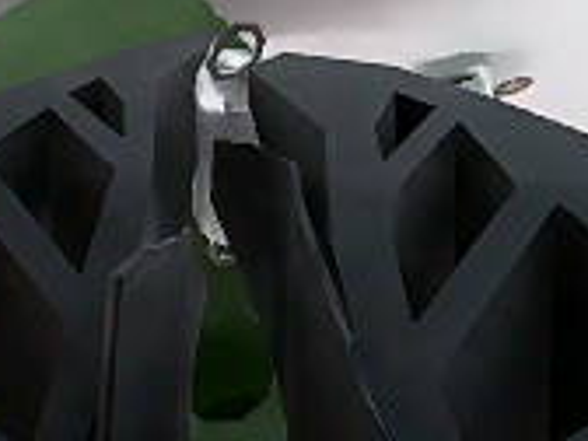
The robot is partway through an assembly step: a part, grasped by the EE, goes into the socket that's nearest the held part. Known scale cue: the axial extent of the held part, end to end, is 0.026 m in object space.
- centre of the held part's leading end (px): (236, 262)
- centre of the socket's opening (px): (221, 362)
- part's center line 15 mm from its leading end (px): (235, 131)
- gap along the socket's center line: 2.3 mm
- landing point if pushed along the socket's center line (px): (238, 276)

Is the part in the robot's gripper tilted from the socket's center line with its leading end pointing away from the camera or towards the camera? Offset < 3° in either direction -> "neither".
towards

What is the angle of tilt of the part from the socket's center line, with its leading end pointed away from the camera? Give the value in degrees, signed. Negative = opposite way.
-11

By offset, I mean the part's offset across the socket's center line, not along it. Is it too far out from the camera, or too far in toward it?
Too far out from the camera, 7.1 mm.
